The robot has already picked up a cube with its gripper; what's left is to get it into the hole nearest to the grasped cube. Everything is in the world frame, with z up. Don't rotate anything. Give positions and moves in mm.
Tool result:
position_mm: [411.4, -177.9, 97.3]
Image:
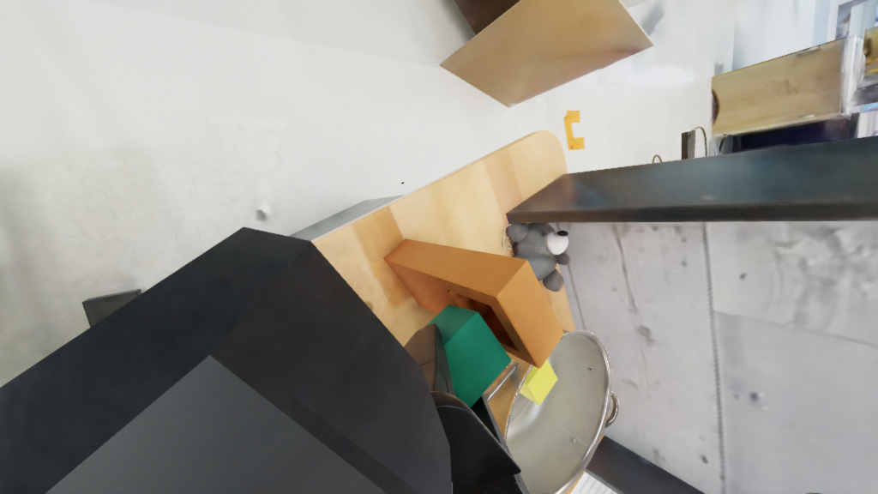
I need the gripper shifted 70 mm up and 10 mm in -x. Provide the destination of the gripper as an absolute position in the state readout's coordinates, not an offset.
[401.4, -177.9, 167.3]
